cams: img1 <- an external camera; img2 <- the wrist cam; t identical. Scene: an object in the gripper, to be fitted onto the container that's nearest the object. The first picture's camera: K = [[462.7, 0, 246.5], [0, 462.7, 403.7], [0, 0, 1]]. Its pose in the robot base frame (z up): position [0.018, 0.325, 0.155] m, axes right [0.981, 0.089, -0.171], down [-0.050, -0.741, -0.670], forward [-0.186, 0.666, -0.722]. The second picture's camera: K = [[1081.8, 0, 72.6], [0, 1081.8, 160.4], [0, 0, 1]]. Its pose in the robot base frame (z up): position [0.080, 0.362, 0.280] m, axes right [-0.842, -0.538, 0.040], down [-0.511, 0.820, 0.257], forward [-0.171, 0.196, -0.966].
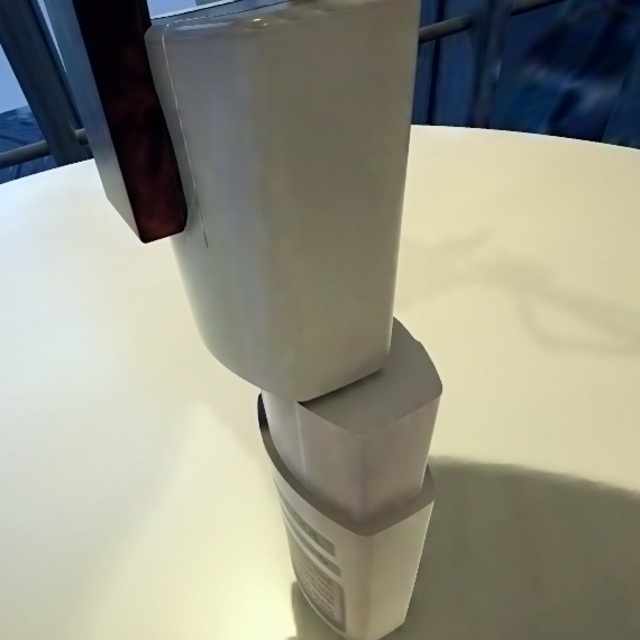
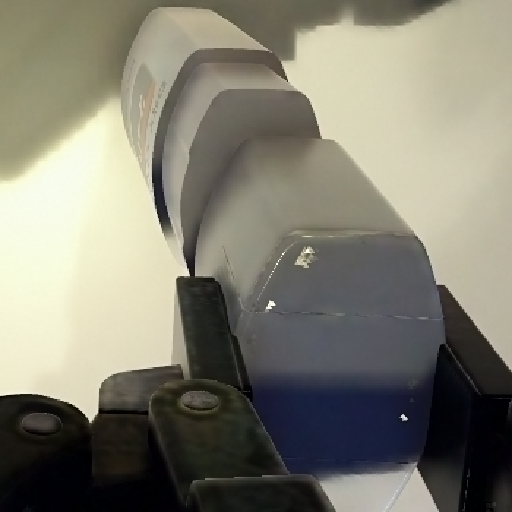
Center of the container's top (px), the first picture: (331, 342)
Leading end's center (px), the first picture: (278, 317)
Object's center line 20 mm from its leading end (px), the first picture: (264, 208)
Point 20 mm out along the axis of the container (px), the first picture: (326, 236)
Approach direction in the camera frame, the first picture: [0.17, 0.67, 0.72]
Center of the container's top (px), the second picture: (252, 202)
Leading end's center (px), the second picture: (279, 260)
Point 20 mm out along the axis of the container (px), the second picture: (278, 239)
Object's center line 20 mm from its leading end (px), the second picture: (300, 311)
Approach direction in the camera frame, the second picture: [-0.04, -0.26, 0.97]
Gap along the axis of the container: 1.9 mm
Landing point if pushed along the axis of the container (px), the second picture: (276, 257)
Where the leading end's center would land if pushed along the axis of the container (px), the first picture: (279, 325)

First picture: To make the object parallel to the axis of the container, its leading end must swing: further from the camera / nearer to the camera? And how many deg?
Further, 4°

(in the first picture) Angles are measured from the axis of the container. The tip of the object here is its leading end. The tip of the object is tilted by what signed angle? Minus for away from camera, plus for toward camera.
+4°

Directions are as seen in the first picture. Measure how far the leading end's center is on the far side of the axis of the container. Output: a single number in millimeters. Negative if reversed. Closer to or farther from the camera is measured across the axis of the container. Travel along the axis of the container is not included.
6.7

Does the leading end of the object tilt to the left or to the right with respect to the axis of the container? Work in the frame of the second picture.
Right

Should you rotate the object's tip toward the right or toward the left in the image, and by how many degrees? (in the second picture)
Toward the left, 3°

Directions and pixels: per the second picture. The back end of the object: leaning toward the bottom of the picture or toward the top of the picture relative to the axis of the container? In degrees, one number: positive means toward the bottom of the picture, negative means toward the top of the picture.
3
